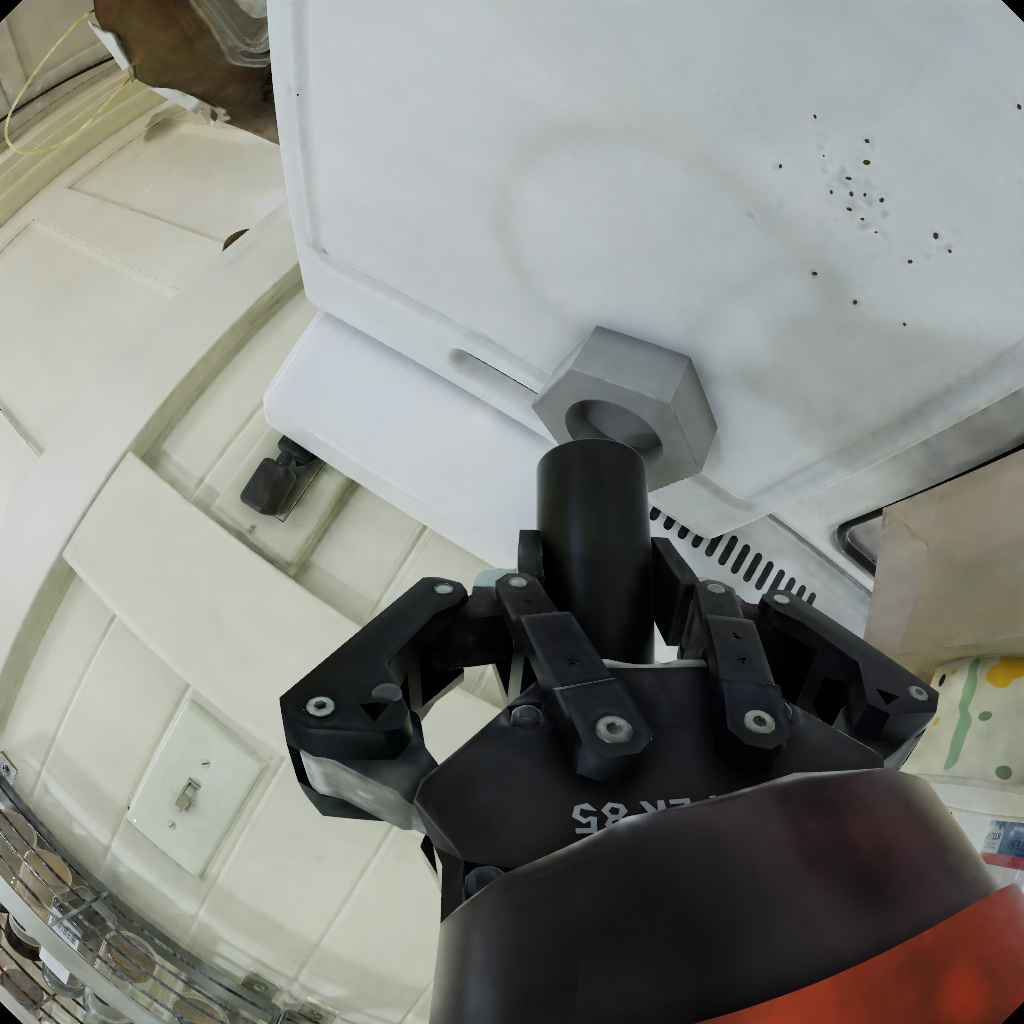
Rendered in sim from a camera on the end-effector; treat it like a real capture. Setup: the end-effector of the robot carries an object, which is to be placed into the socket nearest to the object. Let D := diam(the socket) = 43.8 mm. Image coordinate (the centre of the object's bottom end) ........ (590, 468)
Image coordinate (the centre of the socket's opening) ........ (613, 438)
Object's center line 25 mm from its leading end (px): (593, 528)
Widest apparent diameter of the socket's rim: 107 px
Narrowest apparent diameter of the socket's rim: 59 px
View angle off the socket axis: 56°
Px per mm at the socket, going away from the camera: 1.3
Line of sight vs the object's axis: 57°
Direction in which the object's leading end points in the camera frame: [0.05, -0.89, 0.46]
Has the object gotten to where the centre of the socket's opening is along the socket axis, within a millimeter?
No
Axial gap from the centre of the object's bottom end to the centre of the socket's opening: 21.1 mm
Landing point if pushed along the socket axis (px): (612, 427)
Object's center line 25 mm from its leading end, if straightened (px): (561, 522)
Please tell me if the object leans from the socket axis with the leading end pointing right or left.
Left
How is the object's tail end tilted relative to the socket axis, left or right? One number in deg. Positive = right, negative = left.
25
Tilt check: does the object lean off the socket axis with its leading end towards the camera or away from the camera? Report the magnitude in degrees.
7° away
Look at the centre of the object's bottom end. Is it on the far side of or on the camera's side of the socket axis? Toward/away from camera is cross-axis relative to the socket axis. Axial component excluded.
Camera's side
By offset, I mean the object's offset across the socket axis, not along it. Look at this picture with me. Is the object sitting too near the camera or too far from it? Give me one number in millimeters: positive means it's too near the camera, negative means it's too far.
+6.8 mm
